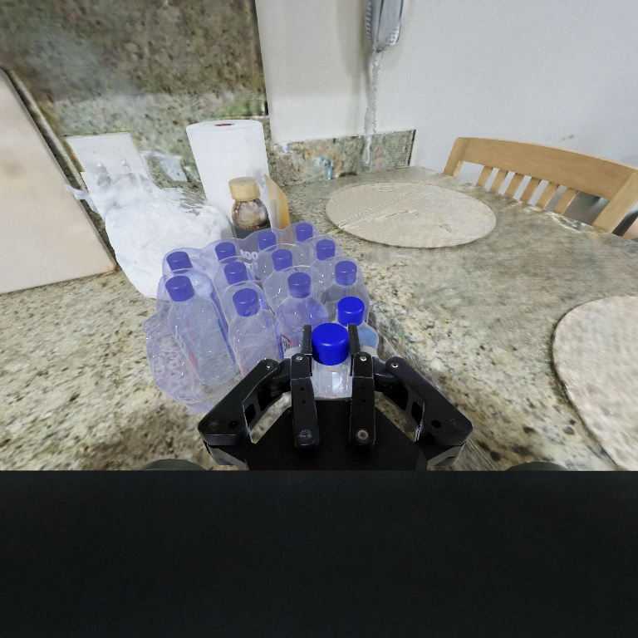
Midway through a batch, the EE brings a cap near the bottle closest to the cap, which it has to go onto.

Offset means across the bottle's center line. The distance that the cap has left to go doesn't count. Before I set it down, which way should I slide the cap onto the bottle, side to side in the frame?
Left
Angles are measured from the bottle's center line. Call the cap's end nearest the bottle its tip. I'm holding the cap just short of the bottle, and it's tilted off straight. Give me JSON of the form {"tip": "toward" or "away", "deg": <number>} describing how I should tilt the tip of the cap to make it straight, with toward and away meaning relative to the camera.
{"tip": "away", "deg": 8.8}
